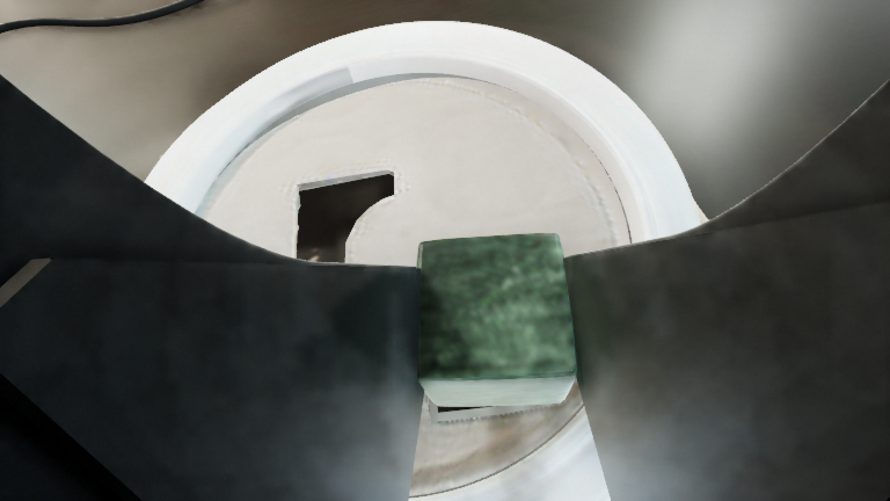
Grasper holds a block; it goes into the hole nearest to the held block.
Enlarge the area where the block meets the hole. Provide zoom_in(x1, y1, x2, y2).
zoom_in(340, 181, 660, 501)
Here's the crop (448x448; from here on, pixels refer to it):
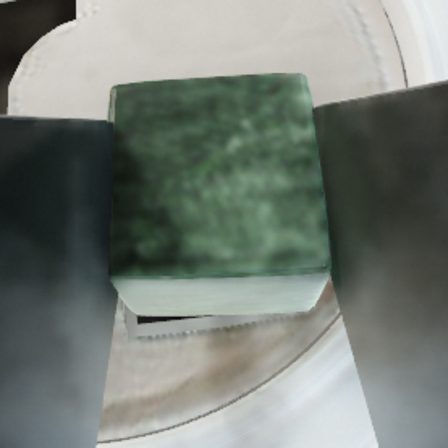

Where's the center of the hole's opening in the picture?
(207, 237)

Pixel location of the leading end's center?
(217, 229)

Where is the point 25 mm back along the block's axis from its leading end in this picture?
(212, 179)

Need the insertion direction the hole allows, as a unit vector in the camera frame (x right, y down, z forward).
[0.11, 0.43, 0.90]

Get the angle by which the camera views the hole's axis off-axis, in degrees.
14 degrees

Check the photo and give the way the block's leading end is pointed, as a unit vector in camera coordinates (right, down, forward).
[0.12, 0.45, 0.88]

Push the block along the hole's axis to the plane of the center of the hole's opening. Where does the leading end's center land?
(218, 251)

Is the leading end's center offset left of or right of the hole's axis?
Right

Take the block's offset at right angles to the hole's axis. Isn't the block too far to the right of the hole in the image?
Yes

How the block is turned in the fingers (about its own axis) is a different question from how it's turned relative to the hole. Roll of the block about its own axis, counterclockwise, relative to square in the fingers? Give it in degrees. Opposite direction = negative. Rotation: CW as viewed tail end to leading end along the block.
-1

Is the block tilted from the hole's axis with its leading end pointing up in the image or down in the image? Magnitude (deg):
Down, 1 degree

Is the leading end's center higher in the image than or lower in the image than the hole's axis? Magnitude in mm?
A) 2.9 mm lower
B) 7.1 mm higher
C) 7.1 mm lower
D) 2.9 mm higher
A

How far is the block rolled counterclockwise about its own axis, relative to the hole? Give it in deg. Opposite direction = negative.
-8

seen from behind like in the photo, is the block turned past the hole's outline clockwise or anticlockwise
clockwise
